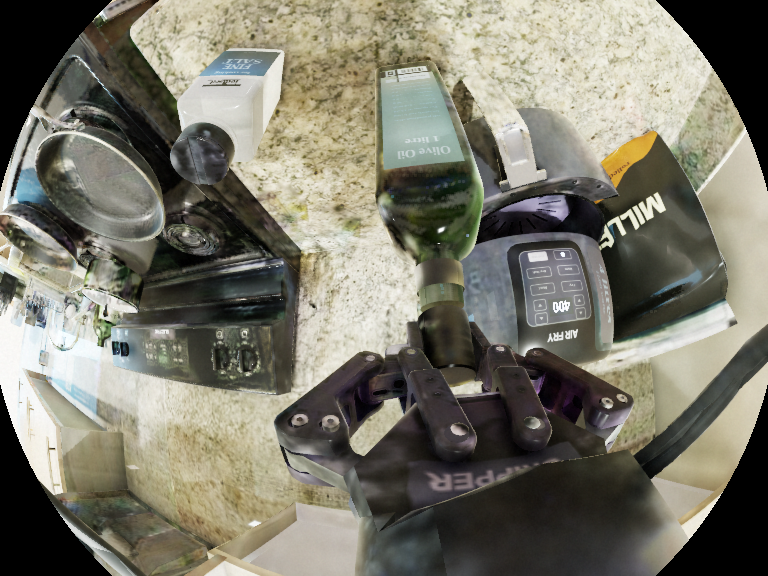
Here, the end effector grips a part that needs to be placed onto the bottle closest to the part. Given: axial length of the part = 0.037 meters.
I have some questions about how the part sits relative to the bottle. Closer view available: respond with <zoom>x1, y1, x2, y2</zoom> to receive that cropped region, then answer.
<zoom>360, 270, 500, 410</zoom>
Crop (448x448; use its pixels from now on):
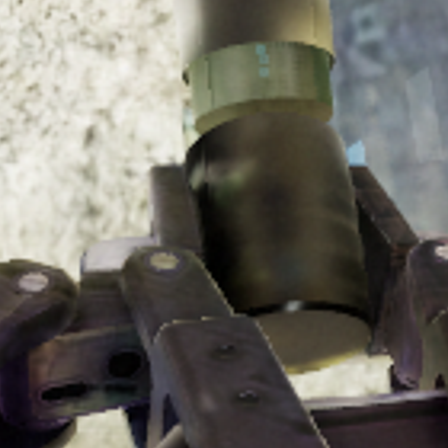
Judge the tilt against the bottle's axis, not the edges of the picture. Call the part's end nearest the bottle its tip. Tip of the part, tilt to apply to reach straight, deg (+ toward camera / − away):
20°
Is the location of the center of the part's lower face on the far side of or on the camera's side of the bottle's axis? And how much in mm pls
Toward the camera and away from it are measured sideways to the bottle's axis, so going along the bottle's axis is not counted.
Camera's side, 2.3 mm
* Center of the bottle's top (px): x=263, y=121
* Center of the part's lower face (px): x=264, y=162
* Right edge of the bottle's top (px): x=334, y=113
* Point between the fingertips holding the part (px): x=256, y=209
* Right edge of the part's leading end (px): x=345, y=152
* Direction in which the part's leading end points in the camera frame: [0.03, -0.75, 0.67]
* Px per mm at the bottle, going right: 5.2
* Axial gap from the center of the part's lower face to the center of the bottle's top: 8.8 mm
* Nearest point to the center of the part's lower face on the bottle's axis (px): x=267, y=165
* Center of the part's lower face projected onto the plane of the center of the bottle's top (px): x=260, y=117
